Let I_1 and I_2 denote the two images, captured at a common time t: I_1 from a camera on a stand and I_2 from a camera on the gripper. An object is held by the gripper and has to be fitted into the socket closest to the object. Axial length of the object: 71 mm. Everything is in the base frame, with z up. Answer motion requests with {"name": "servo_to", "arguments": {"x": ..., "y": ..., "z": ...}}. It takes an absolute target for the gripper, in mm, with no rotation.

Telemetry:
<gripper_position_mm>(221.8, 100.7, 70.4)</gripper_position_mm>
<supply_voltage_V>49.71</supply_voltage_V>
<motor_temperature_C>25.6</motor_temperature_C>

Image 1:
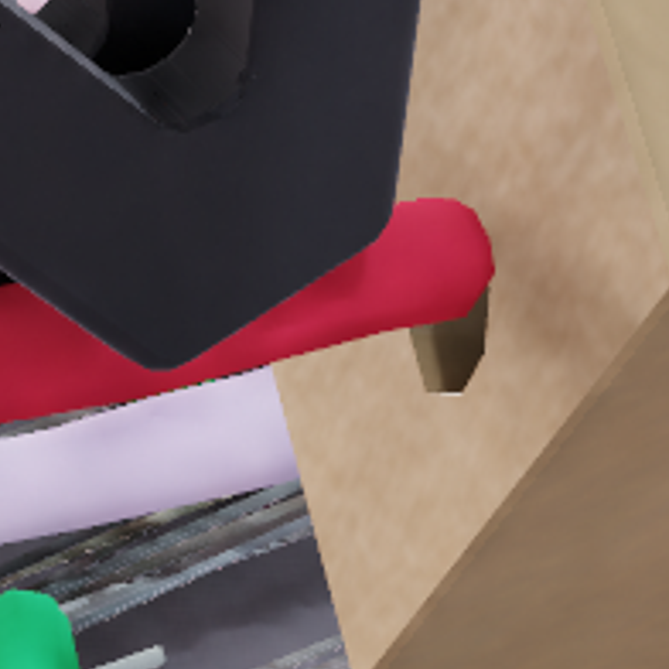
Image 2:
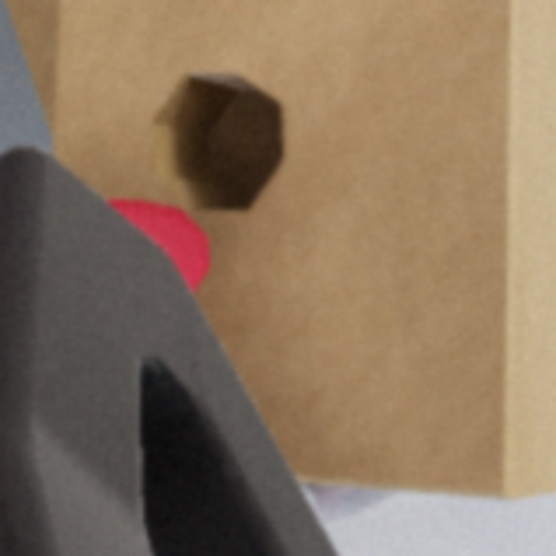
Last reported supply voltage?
49.71 V

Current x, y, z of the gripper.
(221.8, 100.7, 70.4)
